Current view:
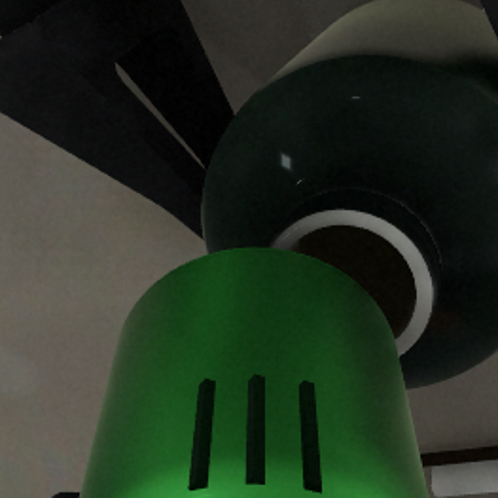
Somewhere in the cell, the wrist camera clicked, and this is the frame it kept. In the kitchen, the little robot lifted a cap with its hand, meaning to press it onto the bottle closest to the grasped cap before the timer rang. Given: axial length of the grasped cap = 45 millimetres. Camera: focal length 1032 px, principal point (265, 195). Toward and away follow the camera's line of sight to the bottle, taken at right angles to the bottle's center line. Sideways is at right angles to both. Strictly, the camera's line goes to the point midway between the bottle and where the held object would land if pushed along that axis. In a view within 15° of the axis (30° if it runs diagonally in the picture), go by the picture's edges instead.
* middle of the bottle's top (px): (344, 293)
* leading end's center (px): (256, 372)
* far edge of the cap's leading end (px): (207, 478)
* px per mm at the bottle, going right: 6.9
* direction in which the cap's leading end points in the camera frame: [0.00, -0.40, 0.91]
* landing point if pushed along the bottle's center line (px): (292, 305)
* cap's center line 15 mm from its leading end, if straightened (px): (224, 433)
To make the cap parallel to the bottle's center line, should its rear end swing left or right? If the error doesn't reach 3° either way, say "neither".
left
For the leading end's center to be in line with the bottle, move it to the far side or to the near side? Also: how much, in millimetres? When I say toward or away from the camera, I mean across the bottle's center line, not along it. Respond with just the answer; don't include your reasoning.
5 mm to the near side
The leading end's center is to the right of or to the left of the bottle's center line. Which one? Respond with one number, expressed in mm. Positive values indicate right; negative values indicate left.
-6
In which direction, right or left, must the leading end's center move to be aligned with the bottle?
right
